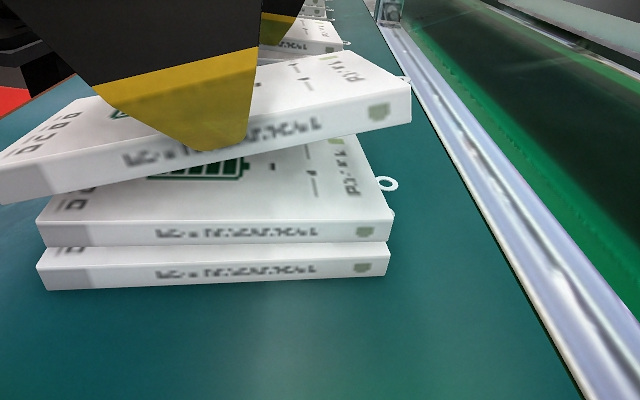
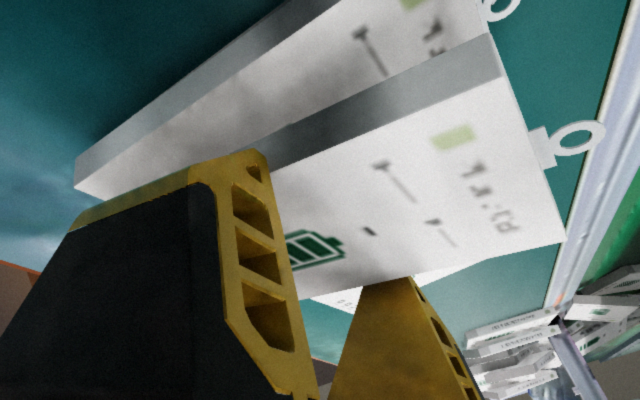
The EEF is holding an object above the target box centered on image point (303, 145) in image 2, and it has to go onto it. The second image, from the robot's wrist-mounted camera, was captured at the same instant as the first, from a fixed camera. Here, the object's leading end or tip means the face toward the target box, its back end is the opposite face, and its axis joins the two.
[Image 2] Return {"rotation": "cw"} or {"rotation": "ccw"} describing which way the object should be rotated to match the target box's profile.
{"rotation": "cw"}
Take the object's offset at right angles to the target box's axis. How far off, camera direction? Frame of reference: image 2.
7 mm too far from the camera.
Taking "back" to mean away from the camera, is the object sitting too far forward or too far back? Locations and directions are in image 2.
too far back
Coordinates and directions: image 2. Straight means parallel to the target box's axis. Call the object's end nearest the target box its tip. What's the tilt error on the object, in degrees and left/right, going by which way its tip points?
14° right
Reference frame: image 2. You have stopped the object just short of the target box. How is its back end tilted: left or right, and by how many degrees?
Left, 14°
